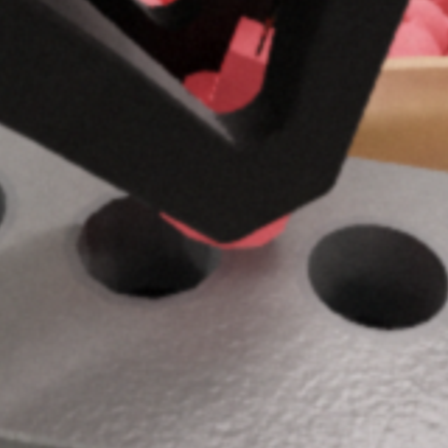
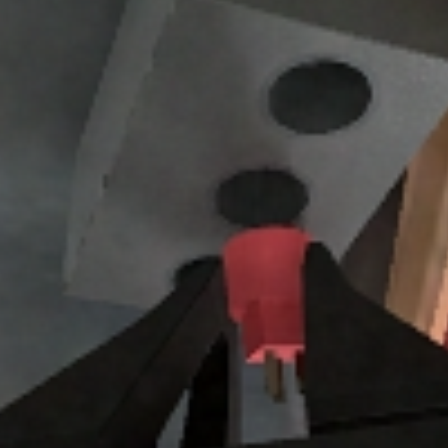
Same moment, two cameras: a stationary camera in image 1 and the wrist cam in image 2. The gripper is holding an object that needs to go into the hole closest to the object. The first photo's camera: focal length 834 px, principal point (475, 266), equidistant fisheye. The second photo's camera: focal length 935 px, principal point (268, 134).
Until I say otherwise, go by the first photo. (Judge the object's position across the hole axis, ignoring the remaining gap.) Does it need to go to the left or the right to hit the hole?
left
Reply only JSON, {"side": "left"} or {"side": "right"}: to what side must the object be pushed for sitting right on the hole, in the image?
{"side": "left"}
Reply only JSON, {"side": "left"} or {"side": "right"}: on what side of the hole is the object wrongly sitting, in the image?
{"side": "right"}
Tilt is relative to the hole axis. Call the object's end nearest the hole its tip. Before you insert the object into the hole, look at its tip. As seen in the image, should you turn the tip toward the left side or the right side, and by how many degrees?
The right side, 14 degrees
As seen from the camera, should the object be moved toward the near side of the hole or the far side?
near
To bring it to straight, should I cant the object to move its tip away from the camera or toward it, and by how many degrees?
Tip away from the camera, 6°
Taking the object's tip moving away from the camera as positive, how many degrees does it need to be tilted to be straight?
6°
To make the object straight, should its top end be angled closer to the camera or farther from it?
It should be angled closer to the camera.
